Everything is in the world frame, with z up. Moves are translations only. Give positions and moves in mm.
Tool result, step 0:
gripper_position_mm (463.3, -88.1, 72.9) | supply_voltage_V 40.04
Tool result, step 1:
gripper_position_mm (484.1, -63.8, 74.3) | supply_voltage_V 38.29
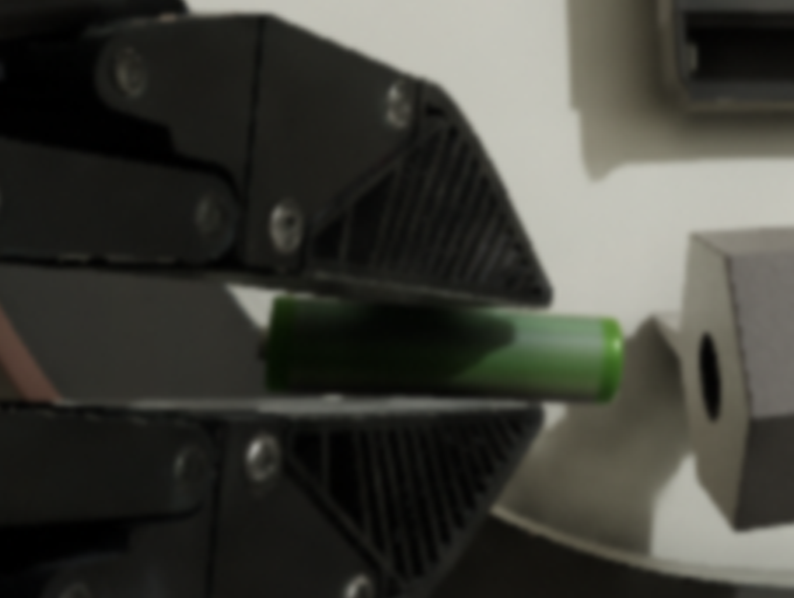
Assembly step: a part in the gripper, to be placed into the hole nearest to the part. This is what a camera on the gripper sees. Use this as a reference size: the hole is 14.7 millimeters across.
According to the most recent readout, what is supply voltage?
38.29 V
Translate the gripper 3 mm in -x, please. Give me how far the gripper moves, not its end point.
(-3.0, 0.0, 0.0)
